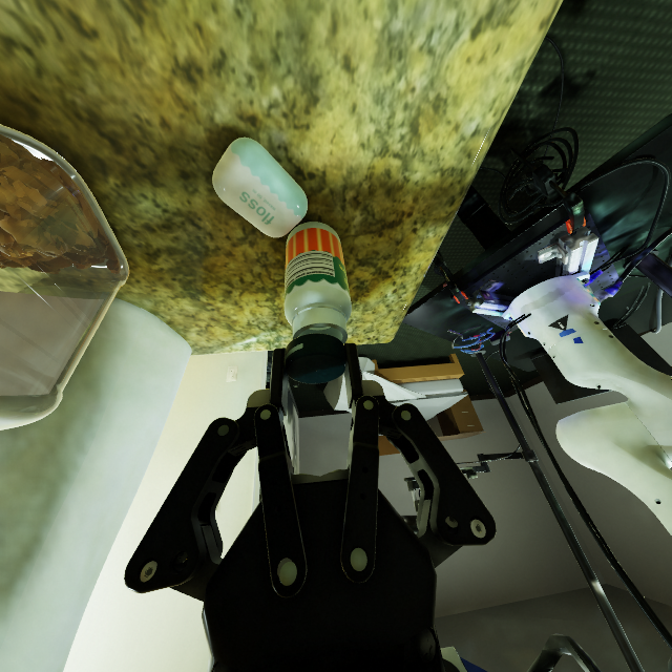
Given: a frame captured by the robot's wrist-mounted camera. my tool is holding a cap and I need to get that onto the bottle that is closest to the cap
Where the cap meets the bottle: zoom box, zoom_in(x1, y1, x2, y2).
zoom_in(260, 270, 370, 380)
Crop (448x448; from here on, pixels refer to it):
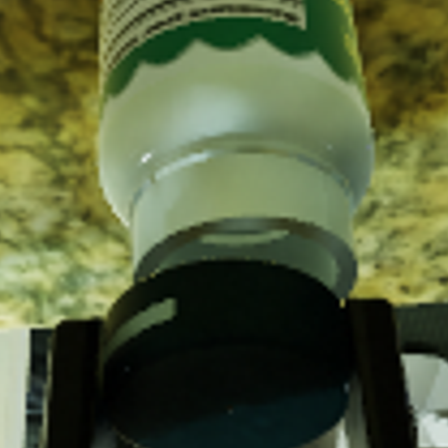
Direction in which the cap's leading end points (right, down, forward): [-0.09, -0.78, 0.62]
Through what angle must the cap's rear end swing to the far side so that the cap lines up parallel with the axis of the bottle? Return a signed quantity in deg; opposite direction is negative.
+6
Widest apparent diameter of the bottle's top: 226 px
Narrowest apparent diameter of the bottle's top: 118 px
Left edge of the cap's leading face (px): (103, 341)
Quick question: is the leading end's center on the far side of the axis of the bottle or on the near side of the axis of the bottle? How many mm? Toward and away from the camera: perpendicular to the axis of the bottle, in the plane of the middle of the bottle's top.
2.2 mm to the far side
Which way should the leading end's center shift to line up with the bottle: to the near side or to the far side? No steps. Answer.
Near side
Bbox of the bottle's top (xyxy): [132, 216, 357, 336]
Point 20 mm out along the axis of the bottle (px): (256, 388)
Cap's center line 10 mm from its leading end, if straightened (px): (230, 387)
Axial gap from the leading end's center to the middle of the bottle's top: 8.4 mm
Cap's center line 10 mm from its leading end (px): (228, 384)
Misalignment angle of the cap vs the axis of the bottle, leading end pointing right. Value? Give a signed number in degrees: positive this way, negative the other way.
+1
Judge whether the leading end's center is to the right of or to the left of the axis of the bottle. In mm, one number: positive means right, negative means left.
-4.1
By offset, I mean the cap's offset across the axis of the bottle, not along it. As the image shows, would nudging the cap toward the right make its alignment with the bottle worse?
No
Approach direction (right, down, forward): [-0.11, -0.84, 0.54]
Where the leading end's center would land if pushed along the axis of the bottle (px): (223, 290)
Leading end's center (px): (226, 333)
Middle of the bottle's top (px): (246, 282)
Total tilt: 6°
